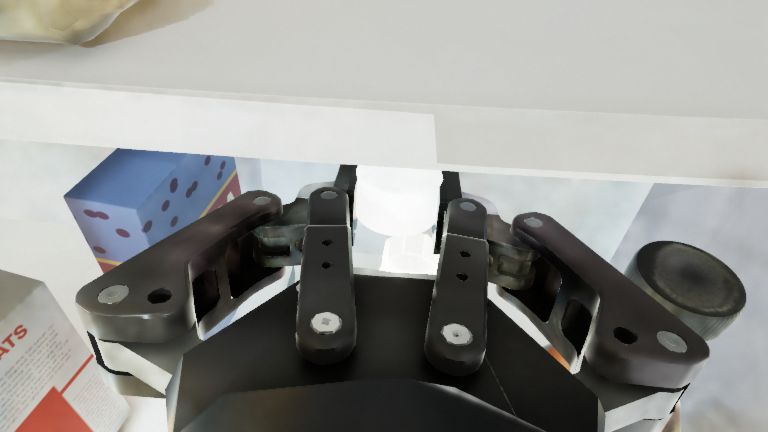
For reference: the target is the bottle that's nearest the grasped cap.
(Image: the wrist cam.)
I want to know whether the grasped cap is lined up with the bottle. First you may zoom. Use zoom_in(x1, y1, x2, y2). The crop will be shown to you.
zoom_in(300, 180, 490, 370)
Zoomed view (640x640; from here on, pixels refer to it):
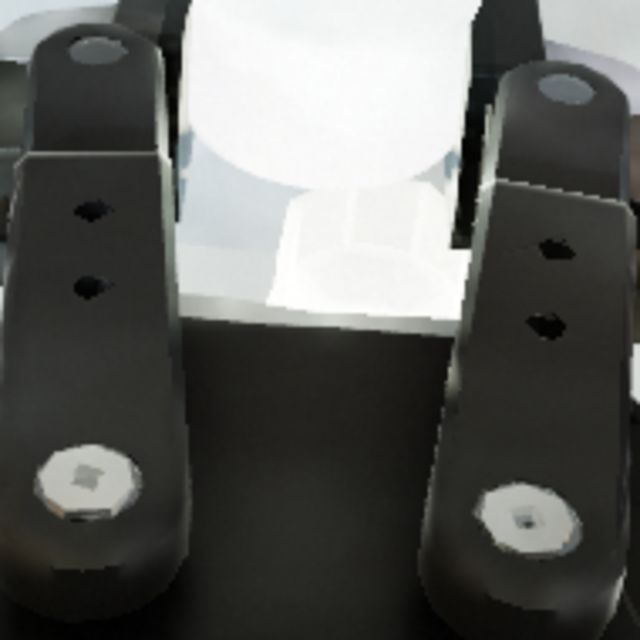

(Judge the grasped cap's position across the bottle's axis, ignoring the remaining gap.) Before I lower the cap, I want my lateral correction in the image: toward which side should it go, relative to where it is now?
The right.

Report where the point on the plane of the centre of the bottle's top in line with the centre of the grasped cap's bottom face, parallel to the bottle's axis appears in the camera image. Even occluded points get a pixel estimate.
(307, 253)

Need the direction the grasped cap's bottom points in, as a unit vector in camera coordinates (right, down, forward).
[-0.07, 0.81, 0.59]

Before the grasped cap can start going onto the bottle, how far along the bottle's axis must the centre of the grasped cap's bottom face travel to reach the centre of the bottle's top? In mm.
23.7 mm

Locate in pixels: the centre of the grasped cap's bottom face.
(322, 102)

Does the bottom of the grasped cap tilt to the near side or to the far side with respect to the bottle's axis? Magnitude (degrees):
6° to the near side

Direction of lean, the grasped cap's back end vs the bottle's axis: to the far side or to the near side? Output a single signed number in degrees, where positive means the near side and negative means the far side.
-6

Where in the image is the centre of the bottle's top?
(380, 243)

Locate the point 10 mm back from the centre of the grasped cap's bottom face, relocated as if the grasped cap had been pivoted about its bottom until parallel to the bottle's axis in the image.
(330, 30)

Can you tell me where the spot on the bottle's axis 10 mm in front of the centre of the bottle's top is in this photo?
(388, 183)

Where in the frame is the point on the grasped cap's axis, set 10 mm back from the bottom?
(330, 24)

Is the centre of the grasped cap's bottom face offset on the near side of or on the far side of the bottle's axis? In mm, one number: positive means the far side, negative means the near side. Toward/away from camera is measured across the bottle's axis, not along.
-3.1

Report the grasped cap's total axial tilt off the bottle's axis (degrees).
6
